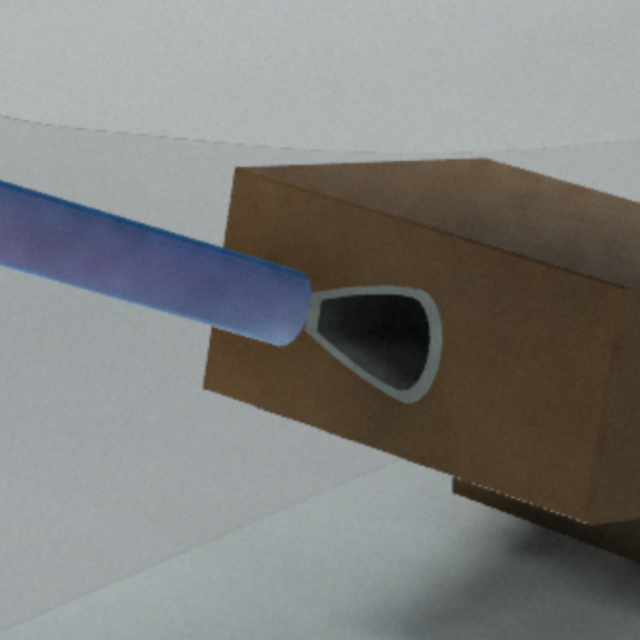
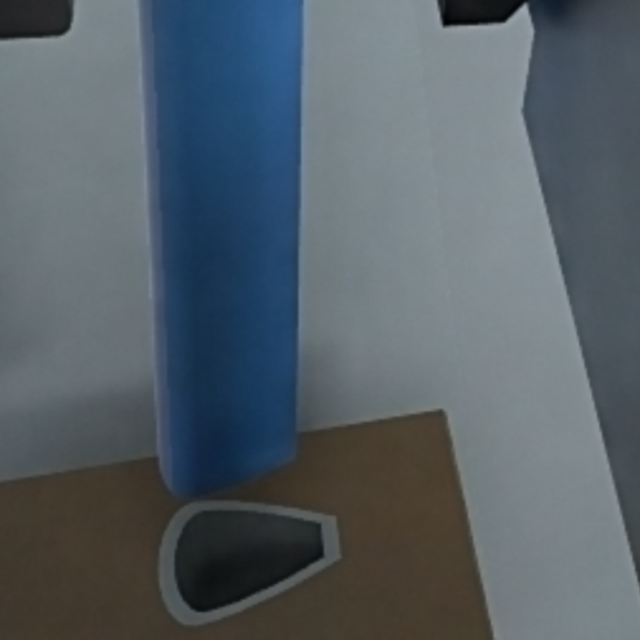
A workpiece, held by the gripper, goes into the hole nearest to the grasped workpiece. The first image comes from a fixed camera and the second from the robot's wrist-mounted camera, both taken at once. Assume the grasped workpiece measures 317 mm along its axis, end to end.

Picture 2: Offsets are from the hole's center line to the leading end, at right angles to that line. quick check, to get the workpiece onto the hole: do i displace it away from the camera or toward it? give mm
away from the camera, 4 mm
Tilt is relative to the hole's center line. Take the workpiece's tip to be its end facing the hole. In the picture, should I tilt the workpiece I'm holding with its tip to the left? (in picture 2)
No
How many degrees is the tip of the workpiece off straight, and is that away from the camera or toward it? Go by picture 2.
14°, away from the camera
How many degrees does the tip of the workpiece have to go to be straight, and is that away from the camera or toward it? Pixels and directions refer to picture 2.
14°, toward the camera
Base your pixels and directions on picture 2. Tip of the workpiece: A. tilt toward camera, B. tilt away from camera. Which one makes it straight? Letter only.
A
